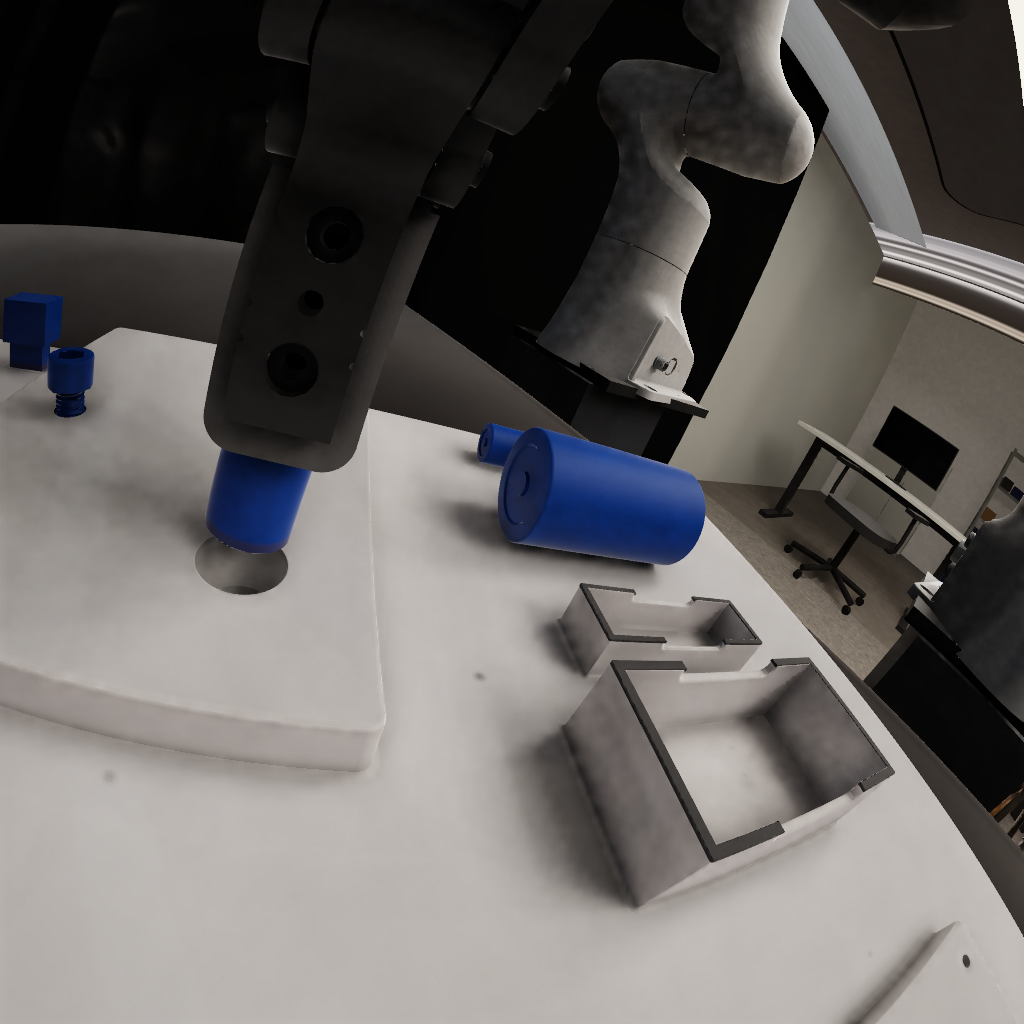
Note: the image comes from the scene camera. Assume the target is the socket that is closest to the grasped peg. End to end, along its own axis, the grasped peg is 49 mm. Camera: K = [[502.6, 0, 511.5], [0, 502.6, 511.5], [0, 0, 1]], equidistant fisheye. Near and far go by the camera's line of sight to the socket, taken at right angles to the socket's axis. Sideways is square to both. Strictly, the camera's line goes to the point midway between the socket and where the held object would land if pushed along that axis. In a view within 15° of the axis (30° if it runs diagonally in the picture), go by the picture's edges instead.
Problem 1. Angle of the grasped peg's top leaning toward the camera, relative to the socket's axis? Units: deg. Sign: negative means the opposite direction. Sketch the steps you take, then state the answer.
If it were straight, the grasped peg would be seen about 54° from end-on
It's seen about 58° from end-on
Its top leans 58 - 54 = 4° away from the camera, so its bottom points toward the camera
Answer: -4
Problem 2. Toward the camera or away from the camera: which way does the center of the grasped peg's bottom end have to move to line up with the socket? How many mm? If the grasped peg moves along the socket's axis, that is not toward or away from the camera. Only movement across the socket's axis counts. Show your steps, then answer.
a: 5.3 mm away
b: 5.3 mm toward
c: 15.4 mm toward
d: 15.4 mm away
Bottom at (246, 527), socket at (241, 560)
Gap along the axis ≈ 3.3 mm
Pushed straight in, it lands at (245, 542)
Its miss has a component of 18.7 px away from the camera
Scale that way ≈ 3.52 px/mm
Offset = 18.7 / 3.52 = 5.3 mm
Answer: b
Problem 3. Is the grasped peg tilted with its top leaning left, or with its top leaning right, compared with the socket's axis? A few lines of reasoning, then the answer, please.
Bottom at (246, 527)
10 mm back along its center line: (260, 479)
If it were straight, that would be at (252, 479)
The difference has a component of 8.4 px right
At about 5.69 px/mm, that's 8.4 / 5.69 = 1.5 mm
Its top leans asin(1.5 / 10) = 9° that way, so its bottom points left
Answer: right
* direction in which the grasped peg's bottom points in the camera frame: [-0.46, 0.83, 0.32]
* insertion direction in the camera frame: [-0.36, 0.82, 0.44]
